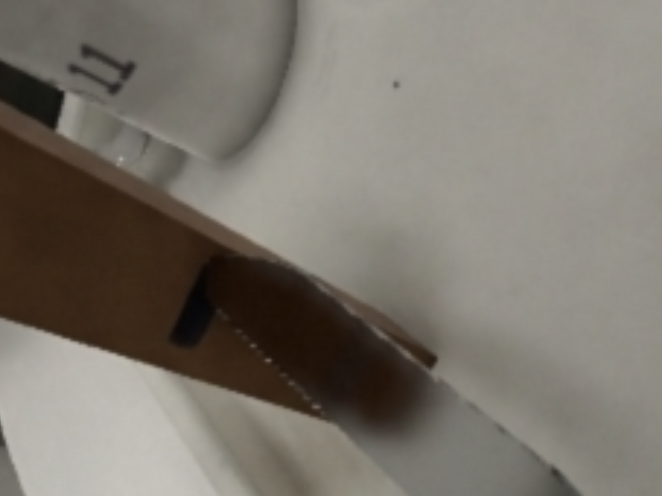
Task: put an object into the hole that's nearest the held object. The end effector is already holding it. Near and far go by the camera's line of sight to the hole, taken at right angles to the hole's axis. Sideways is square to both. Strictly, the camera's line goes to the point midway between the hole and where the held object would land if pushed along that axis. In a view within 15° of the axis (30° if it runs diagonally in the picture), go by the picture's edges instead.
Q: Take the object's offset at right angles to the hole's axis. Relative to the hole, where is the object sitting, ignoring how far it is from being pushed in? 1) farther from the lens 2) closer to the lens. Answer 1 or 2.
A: 2
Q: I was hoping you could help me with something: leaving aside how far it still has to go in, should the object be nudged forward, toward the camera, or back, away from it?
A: back
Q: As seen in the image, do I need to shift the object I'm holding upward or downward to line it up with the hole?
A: downward
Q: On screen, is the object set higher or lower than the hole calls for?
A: higher
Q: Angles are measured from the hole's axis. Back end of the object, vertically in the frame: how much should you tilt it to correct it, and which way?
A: 2°, down
